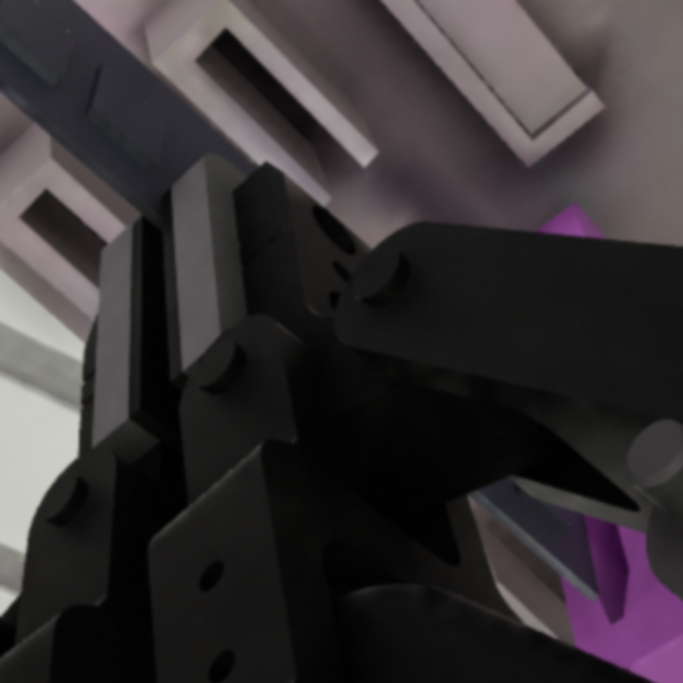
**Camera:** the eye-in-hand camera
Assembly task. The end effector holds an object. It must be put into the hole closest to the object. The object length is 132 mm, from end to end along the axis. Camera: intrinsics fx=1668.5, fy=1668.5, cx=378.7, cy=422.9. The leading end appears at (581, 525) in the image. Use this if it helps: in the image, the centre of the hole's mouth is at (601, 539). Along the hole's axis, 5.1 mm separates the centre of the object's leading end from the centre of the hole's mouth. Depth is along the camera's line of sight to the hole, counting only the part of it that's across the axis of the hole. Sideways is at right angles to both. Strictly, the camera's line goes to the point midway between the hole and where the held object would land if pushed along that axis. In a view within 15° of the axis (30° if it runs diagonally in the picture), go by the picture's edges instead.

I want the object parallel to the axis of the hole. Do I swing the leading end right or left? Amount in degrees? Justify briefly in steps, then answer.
Leading end at (581, 525)
50 mm back along its center line: (319, 291)
If it were straight, that would be at (340, 280)
The difference has a component of 21.9 px left
At about 8.44 px/mm, that's 21.9 / 8.44 = 2.6 mm
Its tail end leans asin(2.6 / 50) = 3° that way, so its leading end points right
Answer: left, 3 degrees
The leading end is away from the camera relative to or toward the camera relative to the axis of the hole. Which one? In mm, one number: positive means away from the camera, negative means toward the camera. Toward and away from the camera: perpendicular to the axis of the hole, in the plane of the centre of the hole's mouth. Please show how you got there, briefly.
Leading end at (581, 525), hole at (601, 539)
Gap along the axis ≈ 5.1 mm
Pushed straight in, it lands at (603, 547)
Its miss has a component of 7.2 px toward the camera
Scale that way ≈ 4.55 px/mm
Offset = 7.2 / 4.55 = 1.6 mm
Answer: -1.6
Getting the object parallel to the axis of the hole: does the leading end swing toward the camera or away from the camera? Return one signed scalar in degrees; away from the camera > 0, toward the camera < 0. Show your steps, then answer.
Leading end at (581, 525)
50 mm back along its center line: (319, 291)
If it were straight, that would be at (340, 280)
The difference has a component of 7.5 px away from the camera
At about 3.5 px/mm, that's 7.5 / 3.5 = 2.1 mm
Its tail end leans asin(2.1 / 50) = 2° that way, so its leading end points toward the camera
Answer: 2
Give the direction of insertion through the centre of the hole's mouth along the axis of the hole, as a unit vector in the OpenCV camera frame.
[0.63, 0.61, 0.48]
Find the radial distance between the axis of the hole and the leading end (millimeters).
1.7 mm
